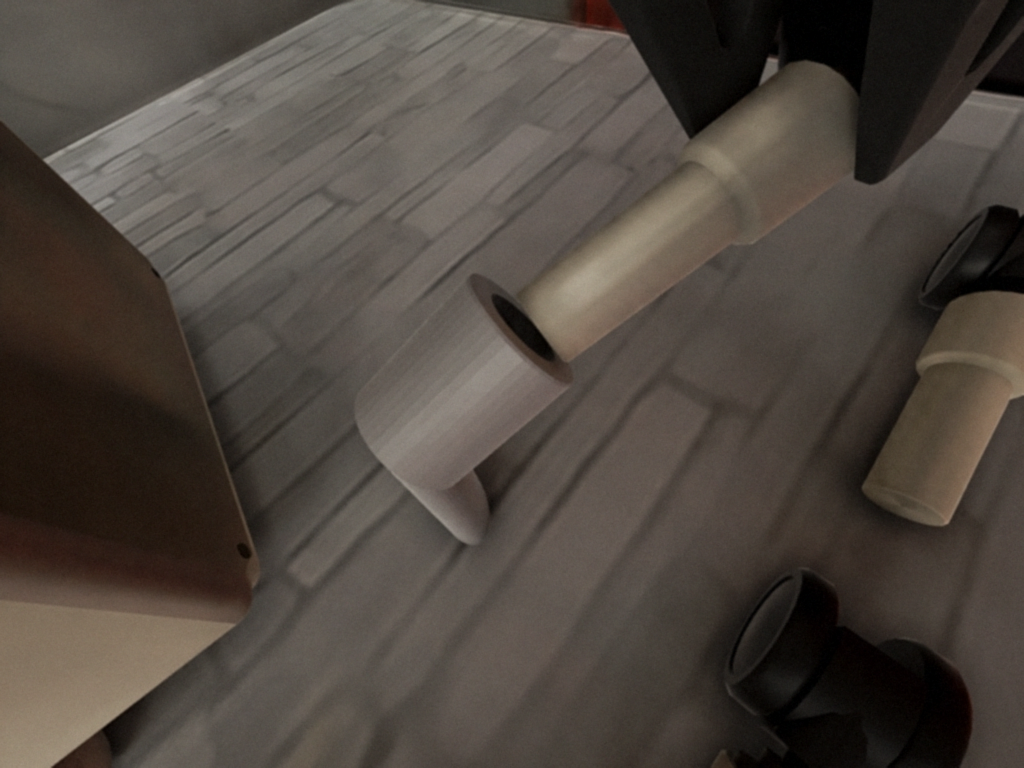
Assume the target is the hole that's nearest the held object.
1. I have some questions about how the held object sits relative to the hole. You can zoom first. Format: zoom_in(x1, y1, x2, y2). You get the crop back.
zoom_in(450, 10, 930, 490)
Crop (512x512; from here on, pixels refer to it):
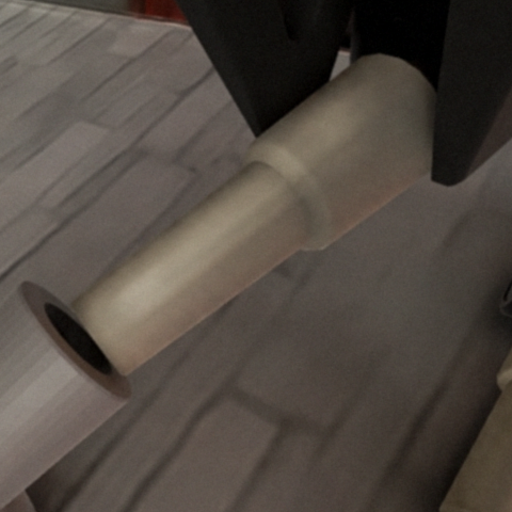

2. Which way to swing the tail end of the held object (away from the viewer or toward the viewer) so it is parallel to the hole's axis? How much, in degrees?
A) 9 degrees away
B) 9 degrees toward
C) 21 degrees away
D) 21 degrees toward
B

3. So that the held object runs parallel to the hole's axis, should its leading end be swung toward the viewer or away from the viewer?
away

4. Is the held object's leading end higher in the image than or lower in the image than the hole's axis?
lower

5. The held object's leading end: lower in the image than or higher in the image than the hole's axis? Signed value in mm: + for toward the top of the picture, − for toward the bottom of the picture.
-2

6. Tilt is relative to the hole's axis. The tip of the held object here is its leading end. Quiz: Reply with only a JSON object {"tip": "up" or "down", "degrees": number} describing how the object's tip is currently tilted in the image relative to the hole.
{"tip": "up", "degrees": 6}

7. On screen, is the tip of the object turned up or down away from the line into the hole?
up
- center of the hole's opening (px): (79, 338)
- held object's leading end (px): (96, 340)
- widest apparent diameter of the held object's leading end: 91 px
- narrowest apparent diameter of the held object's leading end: 3 px
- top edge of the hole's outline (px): (45, 302)
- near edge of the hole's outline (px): (69, 346)
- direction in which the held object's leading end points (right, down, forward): [-0.79, 0.59, 0.16]
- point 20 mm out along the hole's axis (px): (170, 252)
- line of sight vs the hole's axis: 77 degrees
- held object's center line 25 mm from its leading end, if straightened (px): (213, 231)
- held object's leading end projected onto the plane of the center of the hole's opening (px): (89, 347)
